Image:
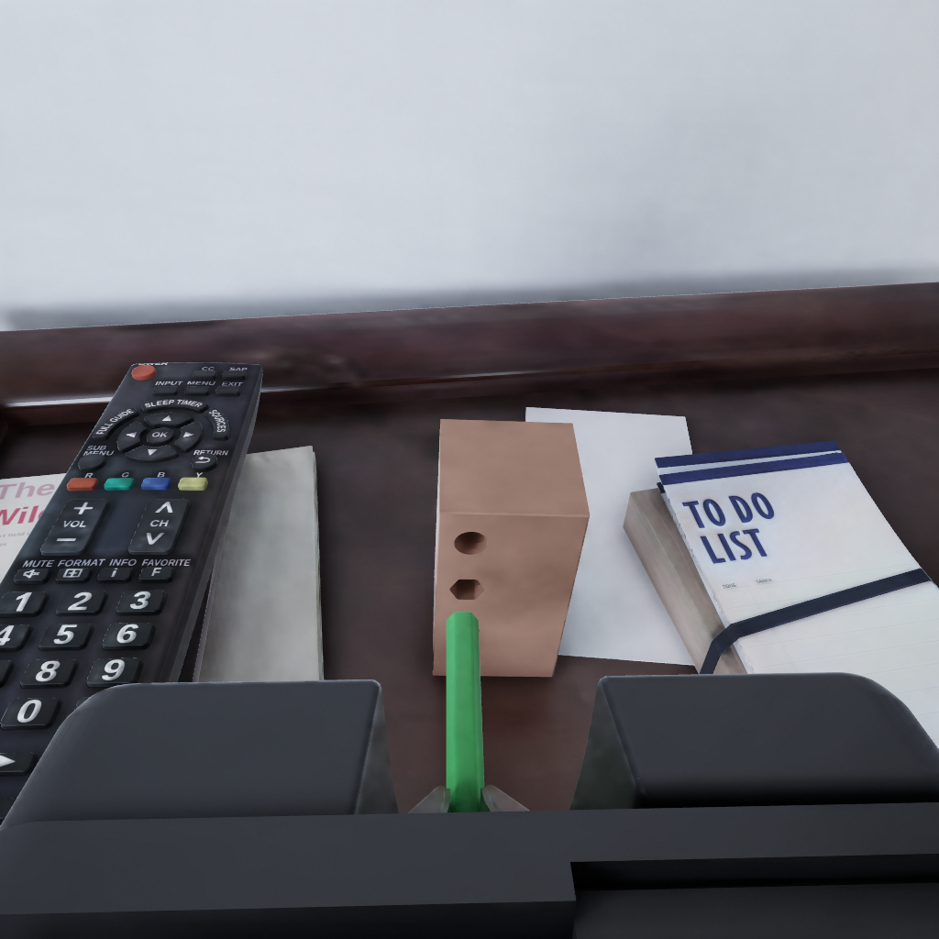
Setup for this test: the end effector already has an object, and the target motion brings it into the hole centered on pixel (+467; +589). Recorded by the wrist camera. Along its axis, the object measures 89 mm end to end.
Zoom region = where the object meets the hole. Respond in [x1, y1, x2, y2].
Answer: [320, 470, 600, 750]
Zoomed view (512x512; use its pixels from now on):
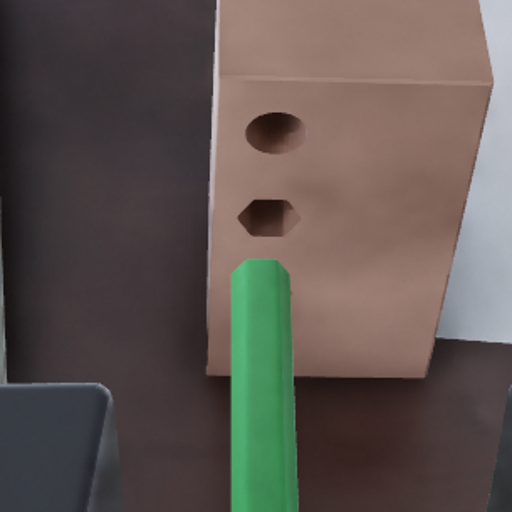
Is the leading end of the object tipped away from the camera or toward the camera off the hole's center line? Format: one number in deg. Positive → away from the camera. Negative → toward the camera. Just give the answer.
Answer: -1
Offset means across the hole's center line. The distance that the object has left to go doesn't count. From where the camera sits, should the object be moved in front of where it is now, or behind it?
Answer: behind
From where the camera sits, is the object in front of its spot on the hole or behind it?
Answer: in front
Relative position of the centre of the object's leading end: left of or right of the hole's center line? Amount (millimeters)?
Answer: Left, 1.4 mm
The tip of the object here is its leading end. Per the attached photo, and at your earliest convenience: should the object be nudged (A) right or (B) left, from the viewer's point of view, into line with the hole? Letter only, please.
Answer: A
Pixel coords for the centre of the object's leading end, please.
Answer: [260, 272]
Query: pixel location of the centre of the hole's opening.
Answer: [269, 218]
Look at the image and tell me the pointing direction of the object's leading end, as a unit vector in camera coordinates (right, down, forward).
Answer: [-0.02, -0.69, 0.72]
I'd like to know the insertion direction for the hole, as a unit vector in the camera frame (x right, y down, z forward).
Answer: [-0.02, -0.67, 0.74]
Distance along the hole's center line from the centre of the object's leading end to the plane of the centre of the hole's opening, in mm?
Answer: 21.1 mm
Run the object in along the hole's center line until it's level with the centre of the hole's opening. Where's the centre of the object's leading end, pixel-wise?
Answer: [258, 152]
